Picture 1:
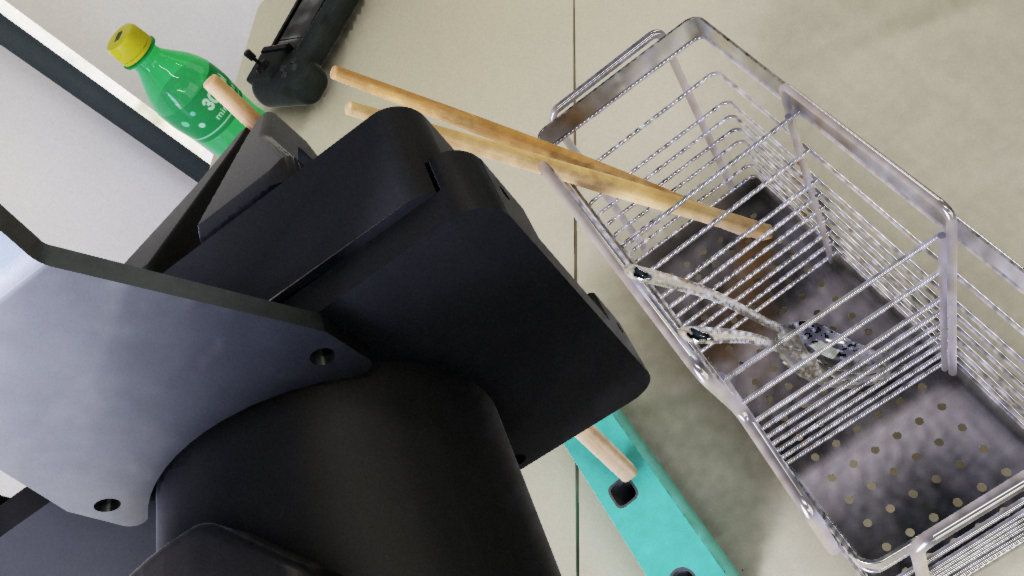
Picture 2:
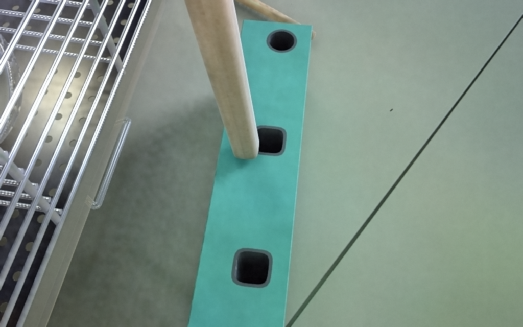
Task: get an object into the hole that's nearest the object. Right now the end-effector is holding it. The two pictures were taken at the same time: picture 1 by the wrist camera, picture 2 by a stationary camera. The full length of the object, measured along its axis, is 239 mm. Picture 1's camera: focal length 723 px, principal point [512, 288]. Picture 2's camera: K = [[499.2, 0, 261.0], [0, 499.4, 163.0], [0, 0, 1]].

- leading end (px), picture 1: [627, 472]
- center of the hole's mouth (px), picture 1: [623, 492]
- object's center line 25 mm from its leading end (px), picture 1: [603, 449]
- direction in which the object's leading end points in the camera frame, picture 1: [0.52, 0.56, 0.64]
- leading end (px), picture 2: [246, 148]
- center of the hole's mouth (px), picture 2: [268, 140]
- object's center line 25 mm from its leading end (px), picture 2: [239, 118]
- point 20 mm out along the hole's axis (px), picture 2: [268, 108]
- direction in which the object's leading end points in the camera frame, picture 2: [0.05, 0.32, 0.95]
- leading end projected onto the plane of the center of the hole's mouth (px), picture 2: [246, 150]
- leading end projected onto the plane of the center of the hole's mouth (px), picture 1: [629, 473]

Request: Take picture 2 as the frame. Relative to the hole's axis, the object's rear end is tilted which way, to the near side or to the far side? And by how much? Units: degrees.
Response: 9 deg to the near side

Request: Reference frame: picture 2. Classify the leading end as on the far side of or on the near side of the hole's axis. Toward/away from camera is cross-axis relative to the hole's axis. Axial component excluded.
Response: near side

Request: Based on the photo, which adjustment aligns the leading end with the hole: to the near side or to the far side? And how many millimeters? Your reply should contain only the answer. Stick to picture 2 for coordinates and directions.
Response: 4 mm to the far side

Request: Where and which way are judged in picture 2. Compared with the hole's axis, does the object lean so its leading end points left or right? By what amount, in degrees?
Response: 3 deg right

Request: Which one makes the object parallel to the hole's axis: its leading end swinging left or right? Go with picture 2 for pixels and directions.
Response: left
